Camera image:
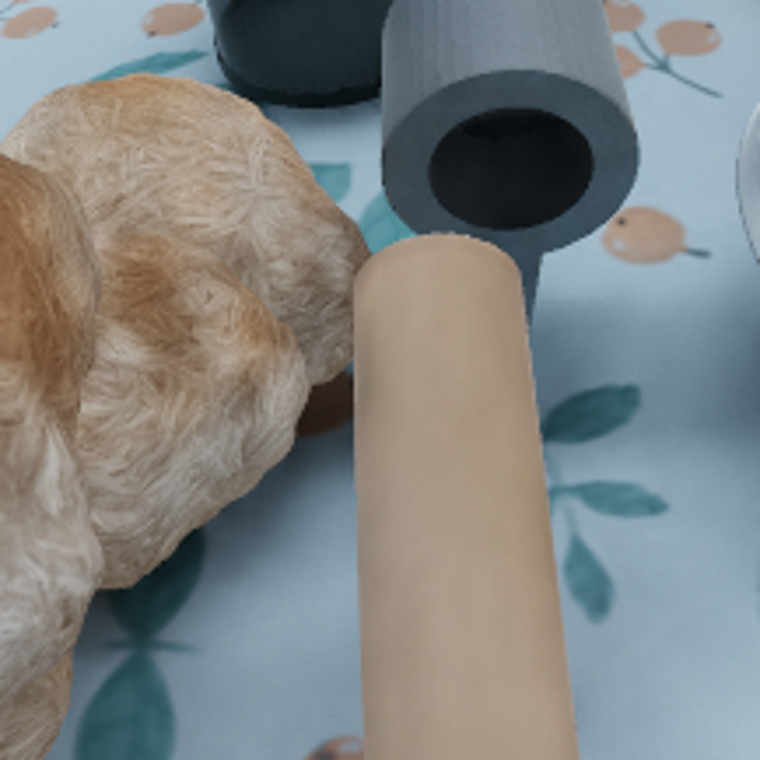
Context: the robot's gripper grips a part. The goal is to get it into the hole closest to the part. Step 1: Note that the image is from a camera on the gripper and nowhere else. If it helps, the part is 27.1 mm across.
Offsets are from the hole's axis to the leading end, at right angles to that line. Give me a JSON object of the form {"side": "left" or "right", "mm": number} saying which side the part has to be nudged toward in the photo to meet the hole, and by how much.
{"side": "right", "mm": 14.4}
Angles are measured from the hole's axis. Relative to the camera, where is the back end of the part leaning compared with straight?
Away from the camera
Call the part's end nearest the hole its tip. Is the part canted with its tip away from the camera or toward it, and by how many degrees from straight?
Tip toward the camera, 3.3°
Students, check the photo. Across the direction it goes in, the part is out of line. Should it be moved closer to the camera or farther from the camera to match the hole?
Farther
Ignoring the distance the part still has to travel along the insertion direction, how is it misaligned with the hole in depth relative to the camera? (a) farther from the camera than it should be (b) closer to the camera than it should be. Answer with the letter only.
b
